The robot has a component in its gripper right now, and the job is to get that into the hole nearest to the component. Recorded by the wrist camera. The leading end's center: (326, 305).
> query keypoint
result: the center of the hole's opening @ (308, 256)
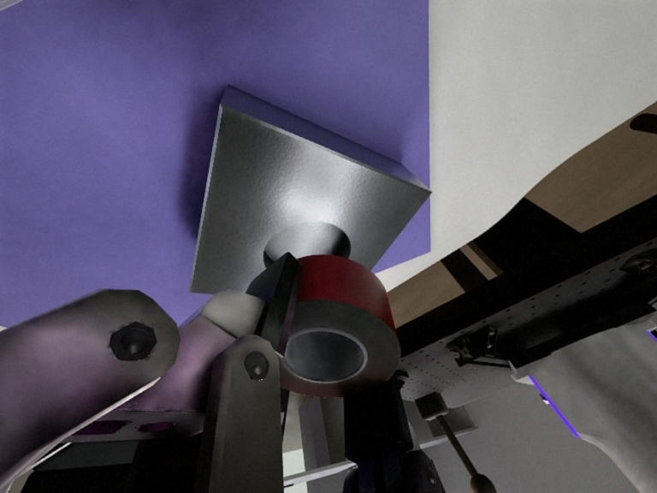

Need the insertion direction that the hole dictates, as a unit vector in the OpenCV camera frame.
[-0.23, -0.66, 0.71]

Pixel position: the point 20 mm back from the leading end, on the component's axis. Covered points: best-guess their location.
(323, 346)

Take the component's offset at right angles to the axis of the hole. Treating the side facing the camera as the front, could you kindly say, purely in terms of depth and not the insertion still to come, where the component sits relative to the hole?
In front of it

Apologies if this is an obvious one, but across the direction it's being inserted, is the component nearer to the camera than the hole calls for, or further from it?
nearer

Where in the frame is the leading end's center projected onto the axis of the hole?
(323, 321)

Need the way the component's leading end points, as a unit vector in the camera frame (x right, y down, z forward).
[0.05, -0.51, 0.86]

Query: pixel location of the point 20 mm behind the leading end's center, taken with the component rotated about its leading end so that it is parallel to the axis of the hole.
(338, 351)

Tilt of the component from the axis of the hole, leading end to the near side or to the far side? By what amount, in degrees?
far side, 14.5°

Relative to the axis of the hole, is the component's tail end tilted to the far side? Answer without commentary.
no

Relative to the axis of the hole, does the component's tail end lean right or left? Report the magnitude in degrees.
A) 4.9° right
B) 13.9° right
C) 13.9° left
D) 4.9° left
C

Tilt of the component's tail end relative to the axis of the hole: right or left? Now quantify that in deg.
left, 13.9°

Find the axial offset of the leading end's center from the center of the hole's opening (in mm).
43.0 mm

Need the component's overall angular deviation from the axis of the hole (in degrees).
20.0°
